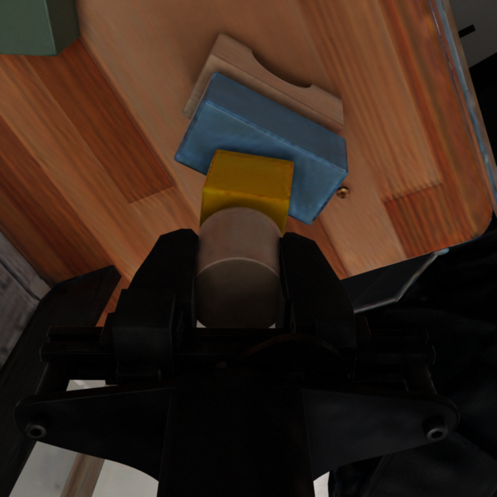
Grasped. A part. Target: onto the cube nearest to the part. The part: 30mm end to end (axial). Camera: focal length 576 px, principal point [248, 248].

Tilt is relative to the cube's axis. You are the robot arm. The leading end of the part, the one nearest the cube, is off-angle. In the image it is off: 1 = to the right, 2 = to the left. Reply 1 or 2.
2
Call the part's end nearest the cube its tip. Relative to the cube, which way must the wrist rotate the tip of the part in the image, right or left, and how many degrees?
Right, 6 degrees
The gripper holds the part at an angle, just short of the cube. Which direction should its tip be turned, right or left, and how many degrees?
Right, 6 degrees
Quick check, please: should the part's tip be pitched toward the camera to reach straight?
Yes
